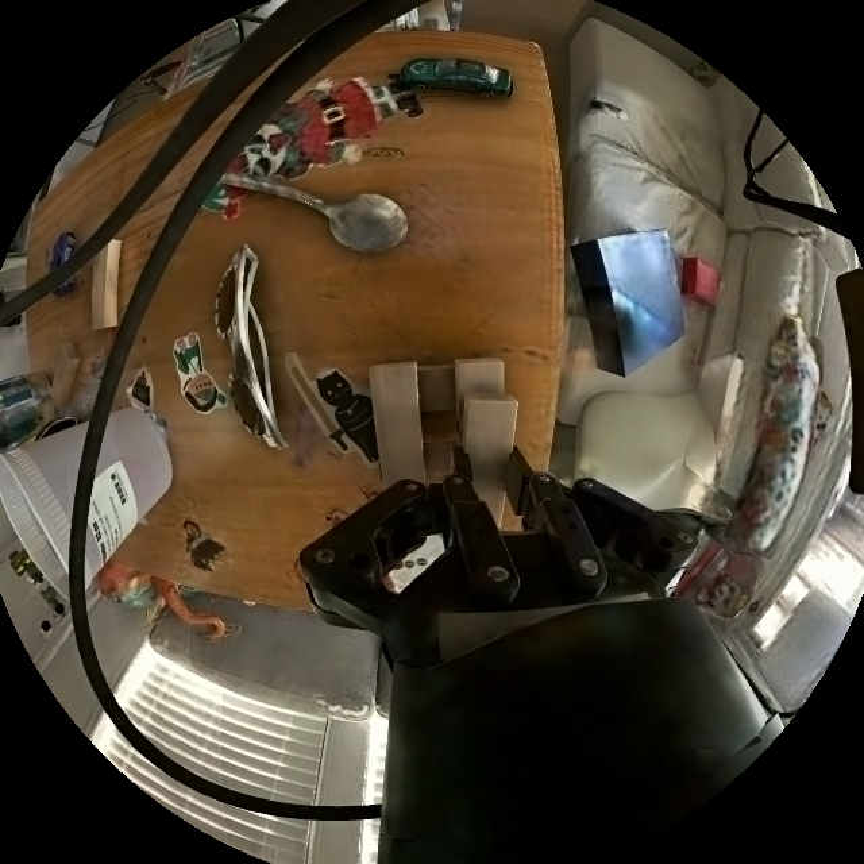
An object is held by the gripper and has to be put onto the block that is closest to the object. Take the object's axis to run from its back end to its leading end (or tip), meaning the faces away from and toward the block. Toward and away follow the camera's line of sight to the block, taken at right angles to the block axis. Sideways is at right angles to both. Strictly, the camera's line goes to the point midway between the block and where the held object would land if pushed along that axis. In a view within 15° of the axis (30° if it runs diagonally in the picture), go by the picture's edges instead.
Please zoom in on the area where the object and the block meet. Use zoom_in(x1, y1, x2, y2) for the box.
zoom_in(350, 350, 610, 610)
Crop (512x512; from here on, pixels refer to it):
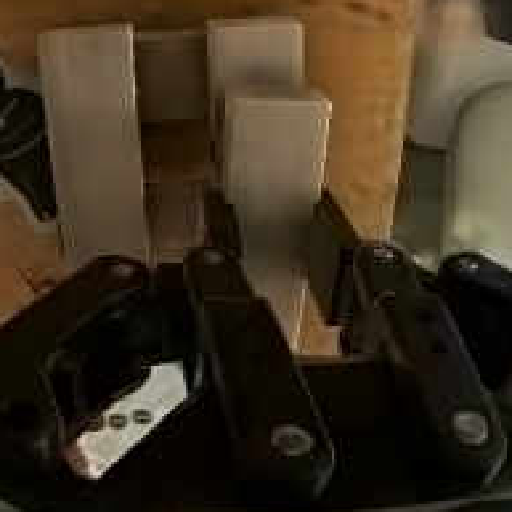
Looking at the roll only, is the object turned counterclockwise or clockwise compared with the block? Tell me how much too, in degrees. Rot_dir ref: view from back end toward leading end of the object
5° clockwise
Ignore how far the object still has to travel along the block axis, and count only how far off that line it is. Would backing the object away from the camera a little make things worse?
Yes
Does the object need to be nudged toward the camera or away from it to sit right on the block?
Toward it
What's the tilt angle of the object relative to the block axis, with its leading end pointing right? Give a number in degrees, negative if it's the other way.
1
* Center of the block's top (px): [259, 159]
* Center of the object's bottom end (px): [260, 214]
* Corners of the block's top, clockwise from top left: [209, 25], [304, 21], [299, 273], [217, 279]
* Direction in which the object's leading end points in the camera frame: [-0.01, -0.36, 0.93]
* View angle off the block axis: 23°
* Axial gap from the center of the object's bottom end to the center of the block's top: 2.6 mm
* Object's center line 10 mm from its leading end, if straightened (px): [266, 230]
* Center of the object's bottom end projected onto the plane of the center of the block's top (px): [259, 211]
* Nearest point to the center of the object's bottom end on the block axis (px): [261, 162]
